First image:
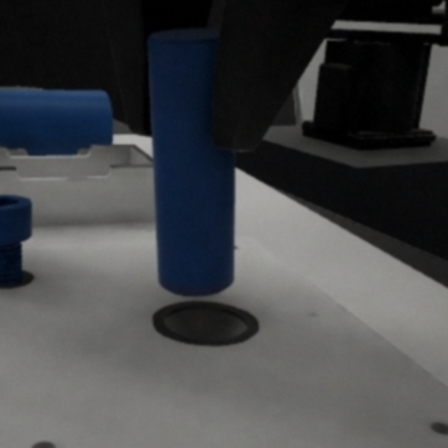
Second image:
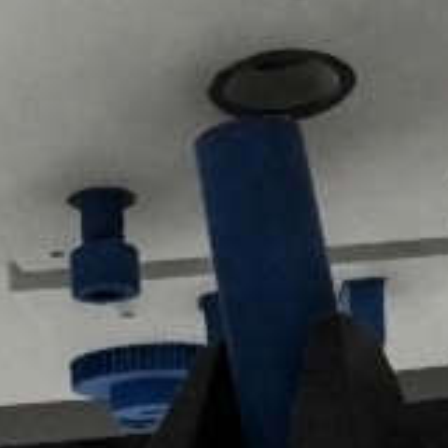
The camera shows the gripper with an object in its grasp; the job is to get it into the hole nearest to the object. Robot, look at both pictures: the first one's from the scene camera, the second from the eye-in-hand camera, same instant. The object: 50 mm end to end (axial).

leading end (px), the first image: (196, 279)
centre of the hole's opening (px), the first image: (205, 321)
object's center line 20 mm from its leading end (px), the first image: (194, 189)
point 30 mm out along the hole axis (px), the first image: (215, 178)
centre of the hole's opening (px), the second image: (281, 88)
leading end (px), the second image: (247, 134)
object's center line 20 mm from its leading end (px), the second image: (270, 268)
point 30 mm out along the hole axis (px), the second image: (304, 281)
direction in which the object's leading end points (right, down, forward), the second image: [-0.18, -0.97, 0.17]
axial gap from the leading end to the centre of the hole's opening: 7.1 mm
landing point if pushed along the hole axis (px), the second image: (243, 92)
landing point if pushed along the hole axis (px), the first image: (194, 310)

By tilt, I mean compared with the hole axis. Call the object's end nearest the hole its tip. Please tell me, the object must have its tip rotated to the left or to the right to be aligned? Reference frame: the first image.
To the left.

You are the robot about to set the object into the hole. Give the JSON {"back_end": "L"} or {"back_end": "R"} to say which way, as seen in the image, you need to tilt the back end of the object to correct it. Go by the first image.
{"back_end": "R"}

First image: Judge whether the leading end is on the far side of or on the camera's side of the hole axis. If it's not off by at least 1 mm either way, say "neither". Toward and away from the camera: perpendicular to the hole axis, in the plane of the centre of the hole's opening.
far side

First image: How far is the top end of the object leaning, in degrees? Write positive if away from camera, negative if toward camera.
-6.3°
